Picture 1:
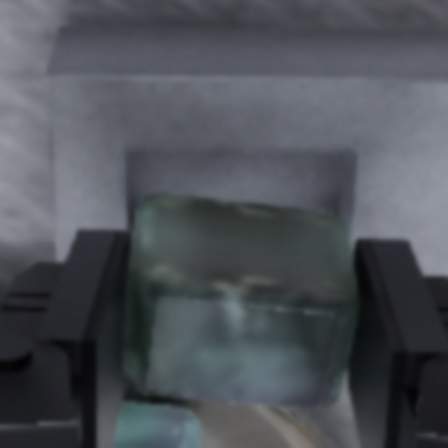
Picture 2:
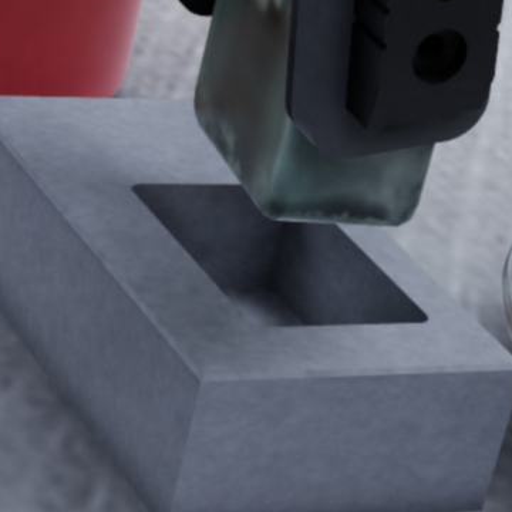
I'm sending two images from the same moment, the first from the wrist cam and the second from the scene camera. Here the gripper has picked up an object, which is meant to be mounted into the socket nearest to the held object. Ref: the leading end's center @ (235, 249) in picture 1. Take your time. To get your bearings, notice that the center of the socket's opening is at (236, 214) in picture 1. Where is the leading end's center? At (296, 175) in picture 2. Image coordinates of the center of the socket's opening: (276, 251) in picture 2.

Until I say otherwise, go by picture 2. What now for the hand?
Twist the object 7° anticlockwise, as seen from its rear end. Then guide it straight in.
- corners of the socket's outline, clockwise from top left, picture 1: (117, 145), (358, 147), (348, 278), (121, 277)
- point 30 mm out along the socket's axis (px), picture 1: (241, 328)
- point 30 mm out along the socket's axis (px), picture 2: (332, 21)
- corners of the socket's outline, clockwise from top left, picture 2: (126, 183), (295, 184), (434, 322), (254, 327)
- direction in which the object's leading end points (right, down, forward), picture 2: [-0.22, 0.88, 0.42]
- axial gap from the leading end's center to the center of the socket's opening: 10.3 mm
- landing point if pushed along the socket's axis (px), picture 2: (277, 252)
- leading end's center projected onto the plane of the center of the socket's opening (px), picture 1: (234, 213)
